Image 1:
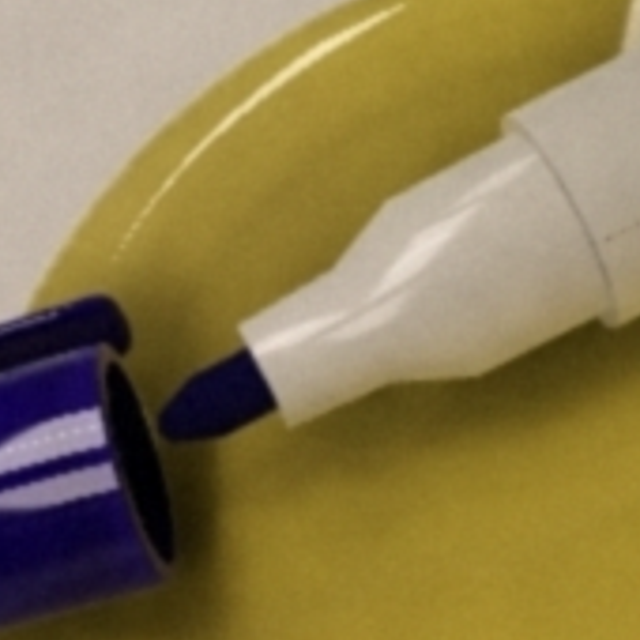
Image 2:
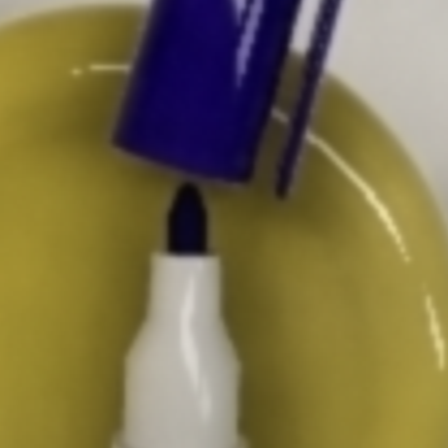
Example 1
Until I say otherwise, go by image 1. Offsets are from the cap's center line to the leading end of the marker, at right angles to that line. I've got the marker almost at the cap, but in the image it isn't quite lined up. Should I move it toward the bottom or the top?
bottom
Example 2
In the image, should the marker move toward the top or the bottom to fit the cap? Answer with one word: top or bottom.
bottom
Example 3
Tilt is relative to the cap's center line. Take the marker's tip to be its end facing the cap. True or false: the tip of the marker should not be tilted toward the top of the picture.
False
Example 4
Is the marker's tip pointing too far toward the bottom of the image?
Yes
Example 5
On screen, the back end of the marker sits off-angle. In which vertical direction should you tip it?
Down
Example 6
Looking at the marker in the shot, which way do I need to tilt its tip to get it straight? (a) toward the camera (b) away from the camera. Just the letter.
b
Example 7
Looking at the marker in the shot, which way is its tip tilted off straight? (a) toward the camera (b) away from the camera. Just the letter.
a
